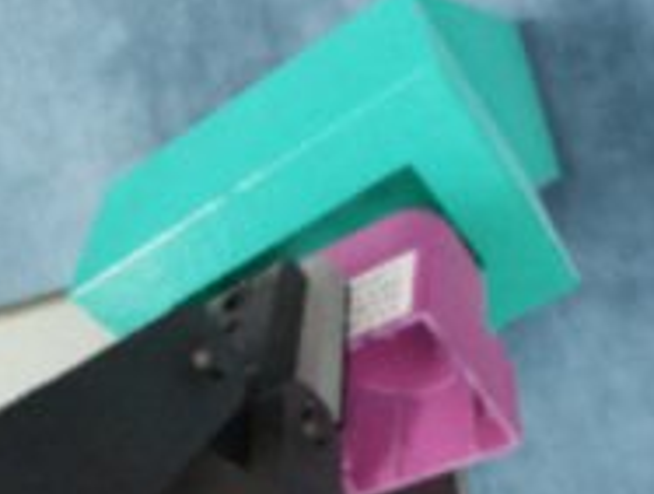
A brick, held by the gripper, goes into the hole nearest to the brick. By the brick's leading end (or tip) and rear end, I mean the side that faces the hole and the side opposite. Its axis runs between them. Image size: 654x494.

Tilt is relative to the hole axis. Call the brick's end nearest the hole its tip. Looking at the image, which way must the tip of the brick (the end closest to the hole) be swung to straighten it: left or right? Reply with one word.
left
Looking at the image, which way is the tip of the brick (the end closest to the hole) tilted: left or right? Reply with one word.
right
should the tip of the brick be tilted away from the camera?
no
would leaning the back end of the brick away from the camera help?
yes
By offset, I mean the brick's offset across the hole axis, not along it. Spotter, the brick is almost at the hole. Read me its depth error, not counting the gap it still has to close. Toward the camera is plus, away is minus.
+3 mm
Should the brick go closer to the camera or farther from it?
Farther
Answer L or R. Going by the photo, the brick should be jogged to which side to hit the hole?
L
